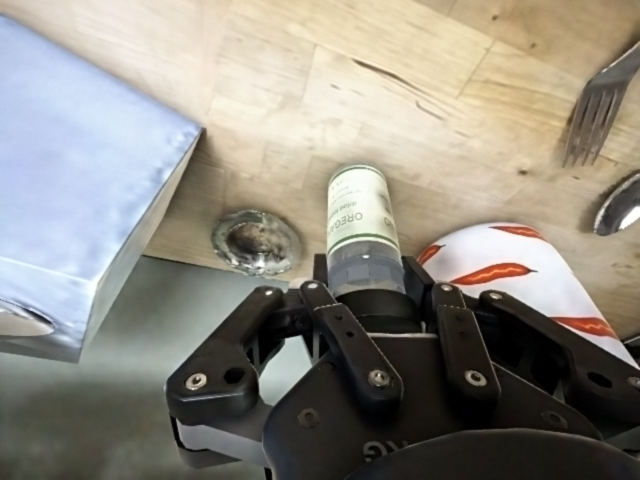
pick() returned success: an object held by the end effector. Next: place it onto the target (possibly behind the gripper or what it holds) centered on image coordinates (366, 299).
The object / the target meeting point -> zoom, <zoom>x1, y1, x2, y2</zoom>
<zoom>280, 220, 420, 360</zoom>
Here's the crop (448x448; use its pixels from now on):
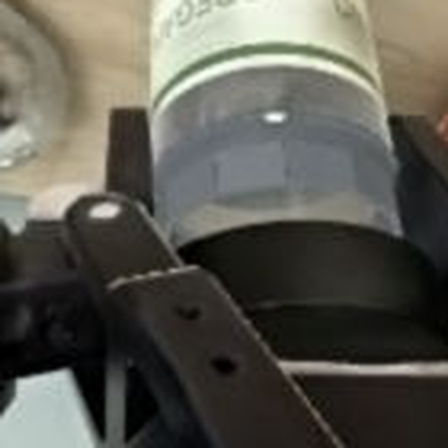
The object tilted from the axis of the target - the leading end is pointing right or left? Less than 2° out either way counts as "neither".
neither
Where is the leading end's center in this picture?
x=284, y=298
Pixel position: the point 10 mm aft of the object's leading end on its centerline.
x=292, y=356
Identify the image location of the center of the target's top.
x=278, y=253
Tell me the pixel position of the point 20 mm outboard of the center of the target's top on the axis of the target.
x=289, y=361
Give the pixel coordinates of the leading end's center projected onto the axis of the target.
x=284, y=308
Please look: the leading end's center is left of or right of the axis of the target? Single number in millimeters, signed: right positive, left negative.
0.3
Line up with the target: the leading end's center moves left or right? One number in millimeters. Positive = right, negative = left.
-0.3
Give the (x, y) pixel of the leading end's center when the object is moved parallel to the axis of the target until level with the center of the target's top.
x=278, y=243
